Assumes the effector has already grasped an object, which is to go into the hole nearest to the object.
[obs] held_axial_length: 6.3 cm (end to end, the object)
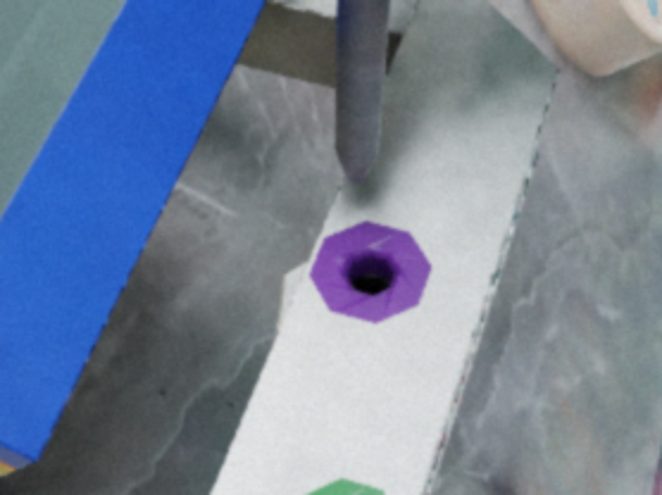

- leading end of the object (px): (355, 179)
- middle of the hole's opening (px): (370, 271)
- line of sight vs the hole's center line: 40 degrees
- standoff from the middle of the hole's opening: 7.3 mm
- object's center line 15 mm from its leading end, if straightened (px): (351, 78)
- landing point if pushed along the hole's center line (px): (356, 218)

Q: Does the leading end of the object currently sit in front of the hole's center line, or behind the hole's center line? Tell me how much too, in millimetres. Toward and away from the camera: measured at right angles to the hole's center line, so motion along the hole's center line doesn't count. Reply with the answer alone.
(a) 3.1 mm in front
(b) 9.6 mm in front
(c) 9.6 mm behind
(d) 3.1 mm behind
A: c

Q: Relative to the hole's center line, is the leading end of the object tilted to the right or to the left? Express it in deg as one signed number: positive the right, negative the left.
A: -4

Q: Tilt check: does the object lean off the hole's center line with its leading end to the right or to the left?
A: left

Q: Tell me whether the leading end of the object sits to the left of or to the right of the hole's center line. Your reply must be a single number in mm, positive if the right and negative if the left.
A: -1.9

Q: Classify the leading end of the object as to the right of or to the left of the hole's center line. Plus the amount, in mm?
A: 1.9 mm left

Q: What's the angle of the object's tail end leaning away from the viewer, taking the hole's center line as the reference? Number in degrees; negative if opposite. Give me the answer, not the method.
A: +4

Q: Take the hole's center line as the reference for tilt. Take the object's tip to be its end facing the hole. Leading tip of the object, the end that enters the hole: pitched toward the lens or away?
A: Toward the lens
